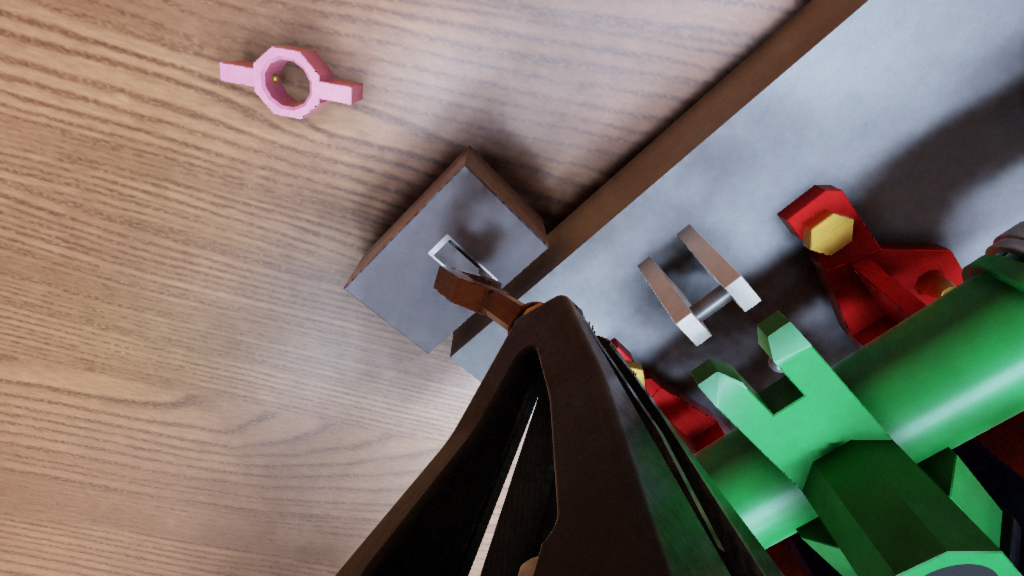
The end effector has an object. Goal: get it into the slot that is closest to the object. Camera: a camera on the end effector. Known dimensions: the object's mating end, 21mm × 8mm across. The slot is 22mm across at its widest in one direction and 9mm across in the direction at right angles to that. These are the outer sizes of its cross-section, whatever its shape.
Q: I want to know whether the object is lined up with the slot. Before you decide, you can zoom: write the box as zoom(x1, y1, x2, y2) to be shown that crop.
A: zoom(370, 210, 570, 410)
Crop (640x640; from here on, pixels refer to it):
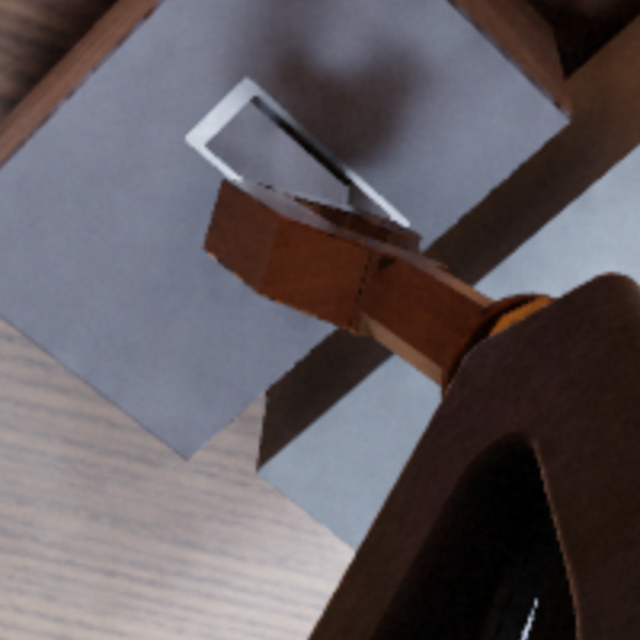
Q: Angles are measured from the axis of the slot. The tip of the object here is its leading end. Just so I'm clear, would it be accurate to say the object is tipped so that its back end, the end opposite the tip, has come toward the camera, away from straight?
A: Yes
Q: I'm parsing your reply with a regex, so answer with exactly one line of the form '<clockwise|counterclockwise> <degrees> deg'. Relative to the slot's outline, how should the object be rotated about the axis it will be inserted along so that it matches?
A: clockwise 24 deg
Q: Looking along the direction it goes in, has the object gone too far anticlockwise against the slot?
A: Yes
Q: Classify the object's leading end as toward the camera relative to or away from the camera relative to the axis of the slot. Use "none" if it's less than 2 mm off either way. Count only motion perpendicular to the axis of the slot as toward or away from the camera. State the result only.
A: none
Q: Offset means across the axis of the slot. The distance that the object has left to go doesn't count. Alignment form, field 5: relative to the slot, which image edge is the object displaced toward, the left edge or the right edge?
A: Left edge
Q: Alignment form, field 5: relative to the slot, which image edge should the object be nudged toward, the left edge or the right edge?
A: Right edge
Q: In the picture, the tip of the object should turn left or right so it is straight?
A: right
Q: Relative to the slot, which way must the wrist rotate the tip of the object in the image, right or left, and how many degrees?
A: Right, 21 degrees
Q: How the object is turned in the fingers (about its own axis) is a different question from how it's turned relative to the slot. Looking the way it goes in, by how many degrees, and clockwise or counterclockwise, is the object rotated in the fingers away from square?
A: It's rotated 24° counterclockwise away from square.
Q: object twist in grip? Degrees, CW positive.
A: -24°
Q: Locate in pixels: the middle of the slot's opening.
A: [299, 181]
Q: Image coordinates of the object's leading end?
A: [287, 225]
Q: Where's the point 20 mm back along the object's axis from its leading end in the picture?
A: [353, 268]
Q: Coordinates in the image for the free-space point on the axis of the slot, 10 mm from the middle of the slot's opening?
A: [293, 219]
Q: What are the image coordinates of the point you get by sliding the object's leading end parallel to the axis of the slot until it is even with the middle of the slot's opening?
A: [293, 186]
